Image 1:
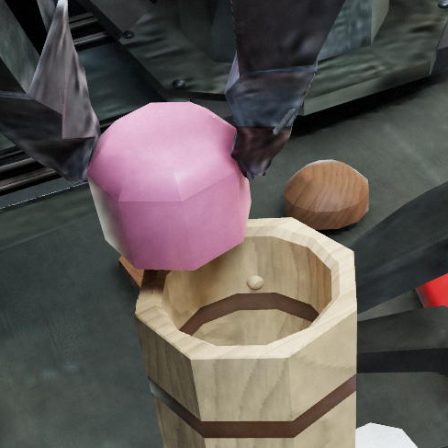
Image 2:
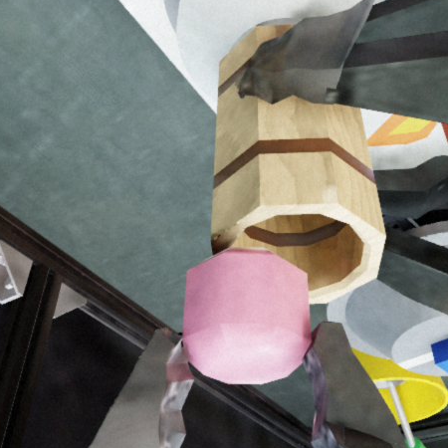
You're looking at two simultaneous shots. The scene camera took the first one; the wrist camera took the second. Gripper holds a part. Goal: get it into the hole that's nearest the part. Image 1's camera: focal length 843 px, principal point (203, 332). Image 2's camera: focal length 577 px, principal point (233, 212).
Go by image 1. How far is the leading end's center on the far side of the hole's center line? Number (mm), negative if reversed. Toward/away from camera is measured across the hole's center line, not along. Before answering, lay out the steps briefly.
Image 1: leading end at (182, 238), hole at (245, 282)
Image 2: leading end at (246, 267), hole at (296, 260)
Let g be the gap along the axis, d the offset away from image 1's camera, and s the offset to the right in image 1
s ≈ -11.2 mm
In image 1 it looks 10.0 mm out along the axis: 0.78 g + 0.63 d + 0.03 s = 10.0
In image 2 it looks 0.7 mm out along the axis: 0.81 g - 0.59 d - 0.06 s = 0.7
Solving: g = 6.3 mm, d = 8.6 mm
Final answer: 8.6

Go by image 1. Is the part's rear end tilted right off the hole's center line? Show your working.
Leading end at (182, 238)
20 mm back along its center line: (165, 155)
If it were straight, that would be at (168, 148)
The difference has a component of 3.3 px left
At about 5.53 px/mm, that's 3.3 / 5.53 = 0.6 mm
Its rear end leans asin(0.6 / 20) = 2° that way, so its leading end points right
Final answer: No

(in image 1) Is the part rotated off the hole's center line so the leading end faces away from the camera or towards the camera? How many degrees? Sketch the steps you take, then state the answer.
If it were straight, the part would be seen about 55° from end-on
It's seen about 49° from end-on
Its rear end leans 55 - 49 = 6° towards the camera, so its leading end points away from the camera
Final answer: Away, 6 deg

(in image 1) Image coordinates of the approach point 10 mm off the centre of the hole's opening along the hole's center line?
(241, 241)

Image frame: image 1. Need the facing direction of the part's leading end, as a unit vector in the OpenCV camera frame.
[0.13, 0.66, 0.74]

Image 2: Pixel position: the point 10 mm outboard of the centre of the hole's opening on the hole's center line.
(299, 294)

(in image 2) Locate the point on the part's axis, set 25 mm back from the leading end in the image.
(245, 369)

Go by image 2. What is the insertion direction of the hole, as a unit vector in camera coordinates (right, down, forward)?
[0.01, -0.75, 0.66]

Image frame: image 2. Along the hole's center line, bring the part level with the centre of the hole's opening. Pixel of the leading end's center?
(246, 245)

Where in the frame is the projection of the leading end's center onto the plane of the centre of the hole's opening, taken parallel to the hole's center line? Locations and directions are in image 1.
(186, 263)
